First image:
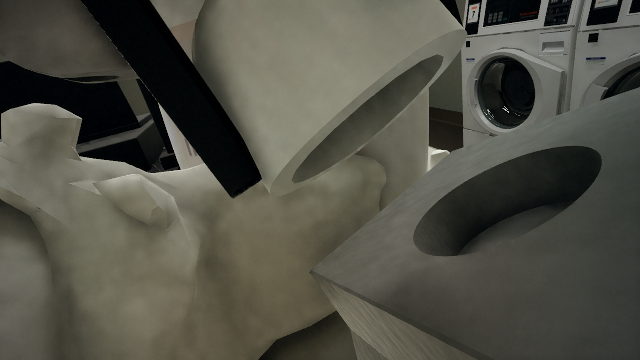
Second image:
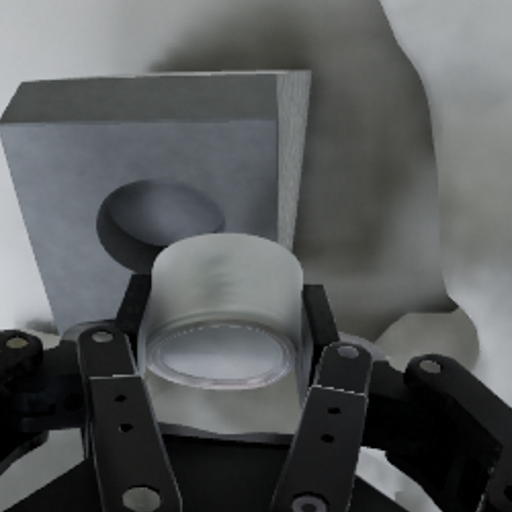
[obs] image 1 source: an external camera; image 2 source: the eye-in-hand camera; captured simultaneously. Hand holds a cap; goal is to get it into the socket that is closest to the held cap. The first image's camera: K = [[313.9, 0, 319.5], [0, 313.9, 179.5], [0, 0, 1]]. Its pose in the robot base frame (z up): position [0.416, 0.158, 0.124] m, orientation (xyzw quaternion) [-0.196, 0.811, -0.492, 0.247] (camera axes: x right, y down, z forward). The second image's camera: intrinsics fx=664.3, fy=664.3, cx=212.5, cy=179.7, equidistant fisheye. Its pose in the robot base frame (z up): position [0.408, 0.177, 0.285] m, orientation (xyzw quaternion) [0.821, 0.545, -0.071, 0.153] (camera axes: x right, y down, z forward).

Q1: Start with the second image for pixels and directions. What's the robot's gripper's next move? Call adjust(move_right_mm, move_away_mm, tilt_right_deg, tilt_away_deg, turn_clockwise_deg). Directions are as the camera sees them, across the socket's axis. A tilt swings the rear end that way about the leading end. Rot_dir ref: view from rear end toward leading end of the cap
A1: adjust(-22.3, 13.8, -1, -9, 0)
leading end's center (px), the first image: (365, 129)
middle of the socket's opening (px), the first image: (490, 198)
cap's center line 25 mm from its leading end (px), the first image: (287, 33)
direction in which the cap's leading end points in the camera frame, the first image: [0.61, 0.79, -0.11]
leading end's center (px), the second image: (227, 278)
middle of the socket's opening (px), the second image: (161, 232)
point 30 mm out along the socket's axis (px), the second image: (151, 296)
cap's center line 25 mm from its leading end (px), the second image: (224, 353)
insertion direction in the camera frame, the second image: [0.05, -0.60, 0.80]
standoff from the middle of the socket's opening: 32.3 mm
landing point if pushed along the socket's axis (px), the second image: (231, 208)
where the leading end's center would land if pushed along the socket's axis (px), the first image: (459, 265)
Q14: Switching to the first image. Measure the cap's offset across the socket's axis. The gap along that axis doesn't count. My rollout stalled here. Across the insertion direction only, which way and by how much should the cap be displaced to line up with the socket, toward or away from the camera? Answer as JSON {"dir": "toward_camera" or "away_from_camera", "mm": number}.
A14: {"dir": "away_from_camera", "mm": 22.7}
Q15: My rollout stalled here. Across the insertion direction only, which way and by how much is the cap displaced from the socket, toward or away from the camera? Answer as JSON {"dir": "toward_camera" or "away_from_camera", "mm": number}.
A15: {"dir": "toward_camera", "mm": 22.7}
